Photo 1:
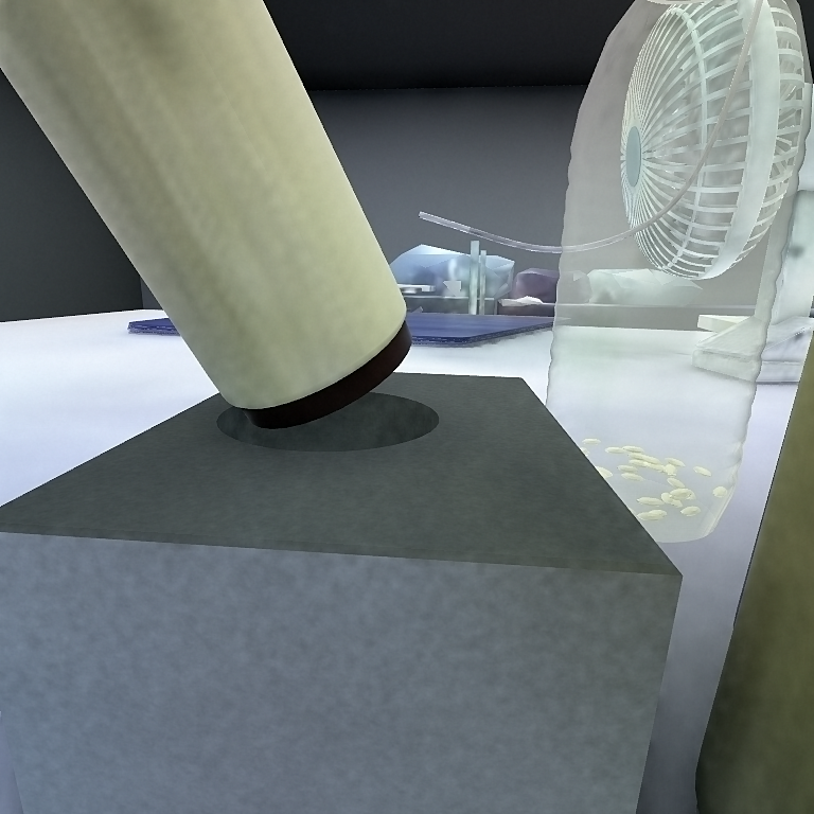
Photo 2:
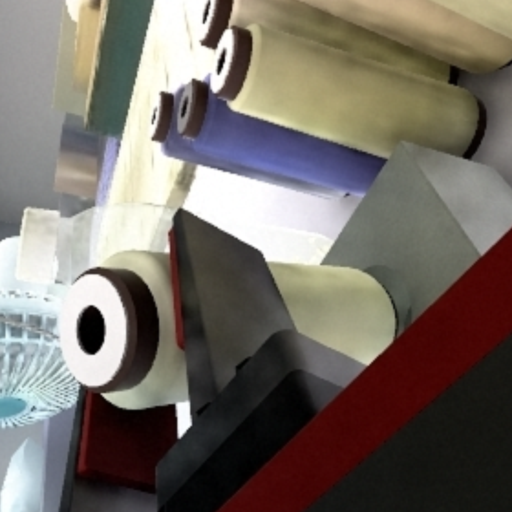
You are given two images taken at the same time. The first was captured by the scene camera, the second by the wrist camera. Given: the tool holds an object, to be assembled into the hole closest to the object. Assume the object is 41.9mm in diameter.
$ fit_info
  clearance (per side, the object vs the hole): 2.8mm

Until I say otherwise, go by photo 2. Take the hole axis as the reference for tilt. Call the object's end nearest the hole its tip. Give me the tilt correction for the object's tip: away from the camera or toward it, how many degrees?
Toward the camera, 29°
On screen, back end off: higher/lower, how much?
Lower, 4°
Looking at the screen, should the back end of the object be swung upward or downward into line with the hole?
upward
